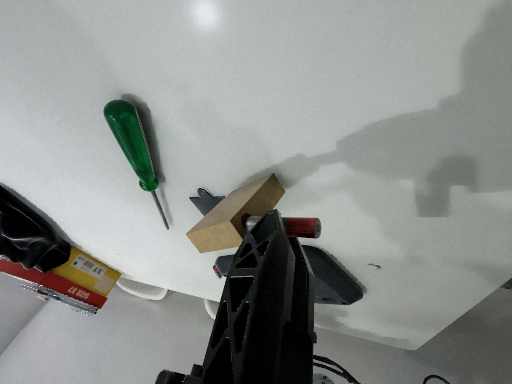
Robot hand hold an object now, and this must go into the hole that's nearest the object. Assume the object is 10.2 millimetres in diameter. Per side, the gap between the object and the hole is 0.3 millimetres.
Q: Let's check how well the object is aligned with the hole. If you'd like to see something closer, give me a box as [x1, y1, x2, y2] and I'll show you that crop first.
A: [220, 190, 320, 290]
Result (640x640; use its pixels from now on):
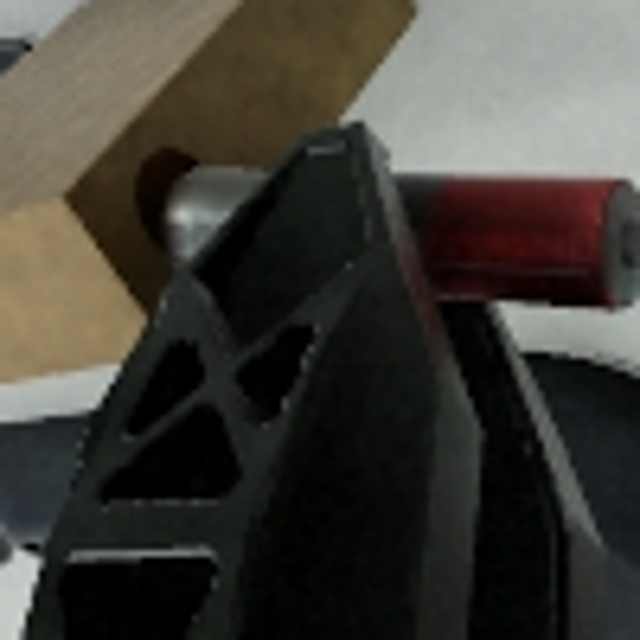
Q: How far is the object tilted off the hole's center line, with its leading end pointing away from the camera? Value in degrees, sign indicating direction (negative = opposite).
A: -4
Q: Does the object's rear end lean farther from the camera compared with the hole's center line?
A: Yes
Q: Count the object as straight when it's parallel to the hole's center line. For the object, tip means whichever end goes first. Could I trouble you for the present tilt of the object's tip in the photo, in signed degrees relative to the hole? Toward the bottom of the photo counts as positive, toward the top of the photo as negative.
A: -13°
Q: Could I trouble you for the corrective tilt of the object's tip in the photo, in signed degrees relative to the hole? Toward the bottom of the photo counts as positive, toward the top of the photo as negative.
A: +13°
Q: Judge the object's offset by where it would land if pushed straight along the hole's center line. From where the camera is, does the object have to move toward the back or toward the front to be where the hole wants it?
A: back
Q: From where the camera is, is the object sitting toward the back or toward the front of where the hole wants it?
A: front
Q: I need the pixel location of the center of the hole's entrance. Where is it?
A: (176, 201)
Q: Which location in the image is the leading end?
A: (190, 223)
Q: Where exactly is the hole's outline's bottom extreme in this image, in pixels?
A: (190, 255)
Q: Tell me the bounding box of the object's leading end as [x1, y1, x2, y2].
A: [155, 169, 224, 278]
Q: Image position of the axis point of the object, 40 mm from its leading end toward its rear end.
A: (587, 241)
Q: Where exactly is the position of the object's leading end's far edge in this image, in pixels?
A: (224, 213)
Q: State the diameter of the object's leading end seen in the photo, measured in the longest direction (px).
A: 109 px
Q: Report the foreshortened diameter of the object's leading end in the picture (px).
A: 68 px
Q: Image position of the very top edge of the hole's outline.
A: (162, 147)
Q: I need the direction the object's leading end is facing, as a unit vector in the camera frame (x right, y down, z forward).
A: [-0.79, 0.06, 0.61]
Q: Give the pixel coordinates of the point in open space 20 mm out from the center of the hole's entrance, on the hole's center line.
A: (329, 159)
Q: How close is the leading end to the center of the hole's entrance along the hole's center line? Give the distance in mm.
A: 4 mm
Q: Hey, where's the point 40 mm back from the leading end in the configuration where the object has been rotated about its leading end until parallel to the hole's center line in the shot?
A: (550, 131)
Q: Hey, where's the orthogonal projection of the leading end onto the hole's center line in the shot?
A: (205, 193)
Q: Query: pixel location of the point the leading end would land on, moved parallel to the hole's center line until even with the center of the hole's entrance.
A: (161, 231)
